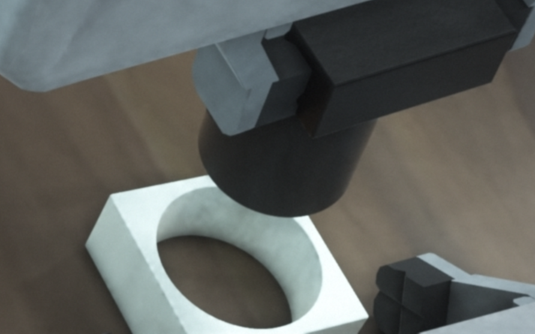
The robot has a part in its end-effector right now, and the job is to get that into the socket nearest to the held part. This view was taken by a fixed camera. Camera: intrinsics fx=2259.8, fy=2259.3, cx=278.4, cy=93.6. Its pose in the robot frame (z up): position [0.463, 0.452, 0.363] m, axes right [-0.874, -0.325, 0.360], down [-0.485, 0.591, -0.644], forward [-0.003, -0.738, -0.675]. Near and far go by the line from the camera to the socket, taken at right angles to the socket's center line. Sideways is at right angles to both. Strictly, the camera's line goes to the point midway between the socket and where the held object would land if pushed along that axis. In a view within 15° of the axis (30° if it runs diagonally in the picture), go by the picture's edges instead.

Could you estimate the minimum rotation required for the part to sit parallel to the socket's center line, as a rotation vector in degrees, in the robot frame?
[6, -5, 0]
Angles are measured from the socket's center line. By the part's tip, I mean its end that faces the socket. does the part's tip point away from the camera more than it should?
yes
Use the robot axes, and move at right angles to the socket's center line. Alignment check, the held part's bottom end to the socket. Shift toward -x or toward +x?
-x
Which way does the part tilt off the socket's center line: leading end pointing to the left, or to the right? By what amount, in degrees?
Right, 5°
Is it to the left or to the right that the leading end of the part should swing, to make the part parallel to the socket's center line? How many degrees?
Left, 5°
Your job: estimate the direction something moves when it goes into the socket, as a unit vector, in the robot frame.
[0.00, 0.00, -1.00]
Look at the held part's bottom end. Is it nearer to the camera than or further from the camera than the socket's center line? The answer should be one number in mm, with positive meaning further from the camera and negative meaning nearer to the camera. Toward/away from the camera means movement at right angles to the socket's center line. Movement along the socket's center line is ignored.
+4
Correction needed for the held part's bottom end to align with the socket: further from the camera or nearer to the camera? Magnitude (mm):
Nearer, 4 mm
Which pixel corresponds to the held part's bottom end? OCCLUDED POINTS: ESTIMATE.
[275, 153]
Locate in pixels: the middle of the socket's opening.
[240, 255]
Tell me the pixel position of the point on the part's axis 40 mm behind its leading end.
[320, 40]
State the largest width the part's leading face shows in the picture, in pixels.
160 px
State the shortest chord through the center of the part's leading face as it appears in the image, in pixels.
122 px
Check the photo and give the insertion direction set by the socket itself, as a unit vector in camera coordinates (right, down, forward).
[-0.36, 0.64, 0.67]
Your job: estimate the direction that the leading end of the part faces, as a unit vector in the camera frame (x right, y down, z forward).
[-0.24, 0.62, 0.75]
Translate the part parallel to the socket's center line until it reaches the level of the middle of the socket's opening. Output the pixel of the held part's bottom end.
[228, 235]
